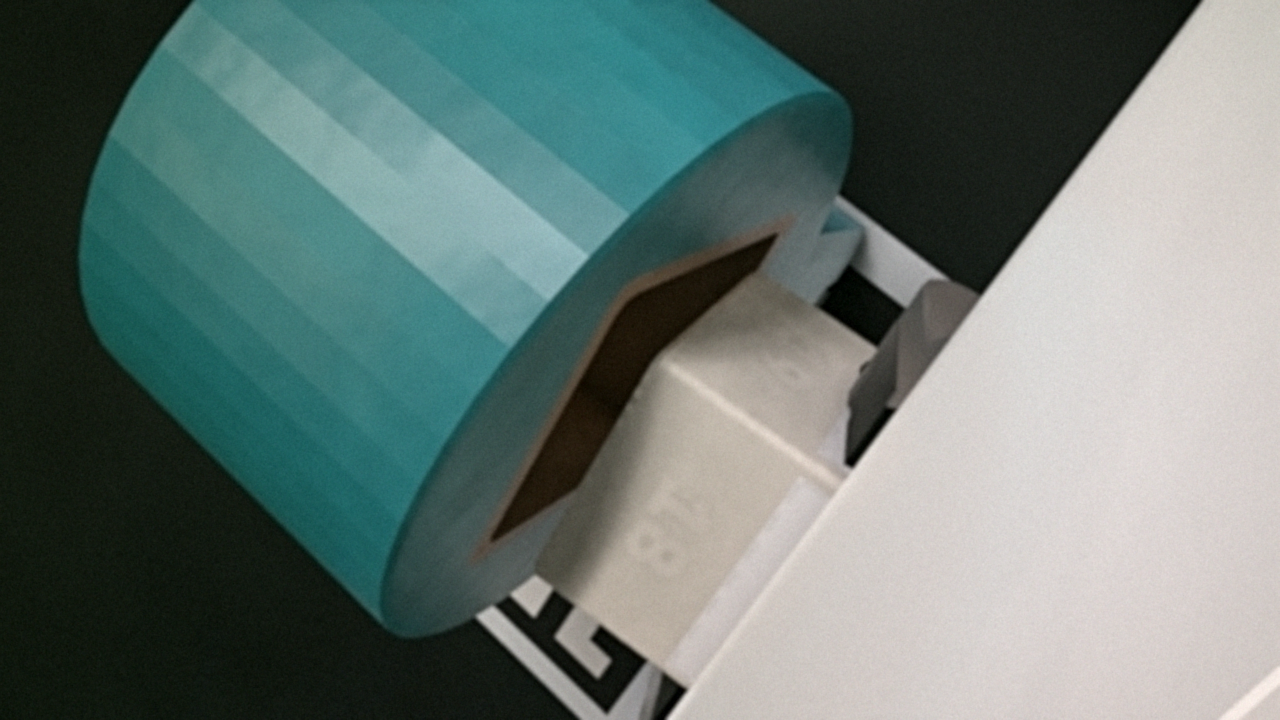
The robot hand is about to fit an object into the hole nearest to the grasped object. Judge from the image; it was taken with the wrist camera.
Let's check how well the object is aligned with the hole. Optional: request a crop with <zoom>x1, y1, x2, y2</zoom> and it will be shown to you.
<zoom>330, 110, 910, 690</zoom>
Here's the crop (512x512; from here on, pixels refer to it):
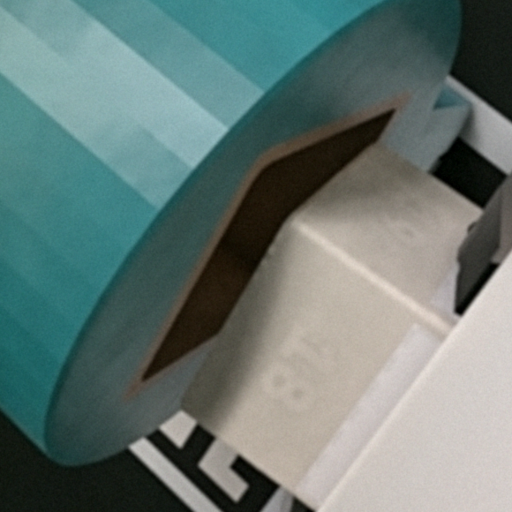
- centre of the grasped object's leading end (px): (280,267)
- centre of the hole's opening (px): (273,240)
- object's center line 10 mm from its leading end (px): (347,315)
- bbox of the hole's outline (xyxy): [135, 104, 400, 387]
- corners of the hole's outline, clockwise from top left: (260,166), (400,104), (282,292), (135,387)
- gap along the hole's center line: 3.5 mm
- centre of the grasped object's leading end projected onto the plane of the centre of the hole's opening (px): (258,249)
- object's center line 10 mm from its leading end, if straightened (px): (342,320)
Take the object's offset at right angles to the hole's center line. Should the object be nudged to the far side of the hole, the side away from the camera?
Yes
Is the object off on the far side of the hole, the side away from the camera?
No
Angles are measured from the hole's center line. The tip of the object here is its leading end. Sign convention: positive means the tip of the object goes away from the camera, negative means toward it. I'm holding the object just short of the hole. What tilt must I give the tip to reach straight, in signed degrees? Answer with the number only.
6
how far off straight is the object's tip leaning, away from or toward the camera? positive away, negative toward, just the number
-6°
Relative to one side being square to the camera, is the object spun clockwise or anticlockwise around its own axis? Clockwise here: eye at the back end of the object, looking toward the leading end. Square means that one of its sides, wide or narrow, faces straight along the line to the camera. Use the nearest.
anticlockwise
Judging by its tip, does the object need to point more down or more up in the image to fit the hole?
up
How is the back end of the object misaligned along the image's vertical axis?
Tilted up
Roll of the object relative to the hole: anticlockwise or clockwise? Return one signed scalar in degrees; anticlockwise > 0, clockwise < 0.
-1
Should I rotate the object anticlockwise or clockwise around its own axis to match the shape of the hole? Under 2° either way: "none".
none
